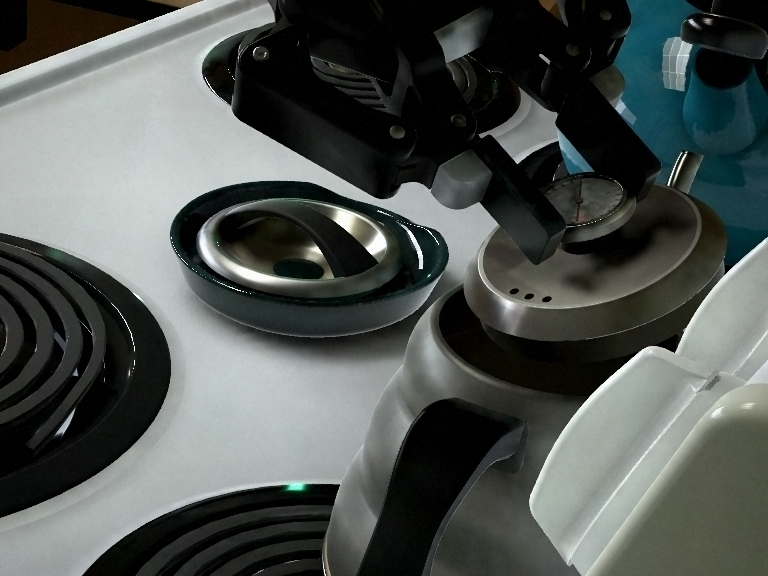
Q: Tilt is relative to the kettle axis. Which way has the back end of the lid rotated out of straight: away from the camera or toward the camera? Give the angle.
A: Toward the camera, 8.7°

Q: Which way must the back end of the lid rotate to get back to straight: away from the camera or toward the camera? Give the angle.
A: Away from the camera, 8.7°

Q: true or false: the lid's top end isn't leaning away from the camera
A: true

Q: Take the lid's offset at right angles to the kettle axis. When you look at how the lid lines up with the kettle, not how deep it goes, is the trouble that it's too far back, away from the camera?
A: No

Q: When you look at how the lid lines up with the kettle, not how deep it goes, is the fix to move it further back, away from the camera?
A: Yes

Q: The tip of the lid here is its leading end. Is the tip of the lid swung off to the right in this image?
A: Yes.

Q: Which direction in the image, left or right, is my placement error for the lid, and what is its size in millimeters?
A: Right, 10.0 mm

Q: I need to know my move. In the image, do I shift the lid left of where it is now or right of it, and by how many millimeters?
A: Left of it, 10.0 mm

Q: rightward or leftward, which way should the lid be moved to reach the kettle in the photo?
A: leftward
